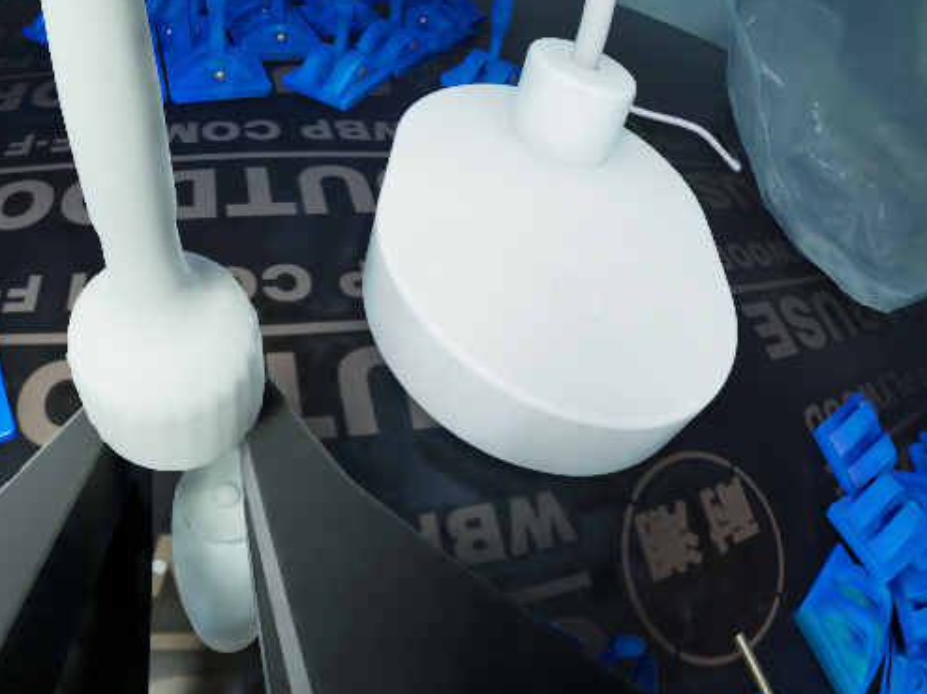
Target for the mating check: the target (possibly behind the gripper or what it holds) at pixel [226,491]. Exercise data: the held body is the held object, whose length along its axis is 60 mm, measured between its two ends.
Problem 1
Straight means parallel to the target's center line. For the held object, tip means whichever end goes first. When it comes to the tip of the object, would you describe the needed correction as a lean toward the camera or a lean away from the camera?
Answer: Toward
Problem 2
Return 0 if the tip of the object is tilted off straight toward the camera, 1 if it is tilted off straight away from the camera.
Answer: 1
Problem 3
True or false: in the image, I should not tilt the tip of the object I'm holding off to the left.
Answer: False
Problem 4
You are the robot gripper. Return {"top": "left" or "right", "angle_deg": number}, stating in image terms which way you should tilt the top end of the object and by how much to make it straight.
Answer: {"top": "right", "angle_deg": 2}
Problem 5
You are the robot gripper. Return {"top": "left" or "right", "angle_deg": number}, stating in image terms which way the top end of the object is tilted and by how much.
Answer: {"top": "left", "angle_deg": 2}
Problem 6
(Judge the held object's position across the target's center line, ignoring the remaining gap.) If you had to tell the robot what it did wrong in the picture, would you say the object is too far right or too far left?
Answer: I'd say it's too far left.
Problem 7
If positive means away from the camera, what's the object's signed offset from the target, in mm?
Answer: +1 mm
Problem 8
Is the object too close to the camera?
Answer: No.
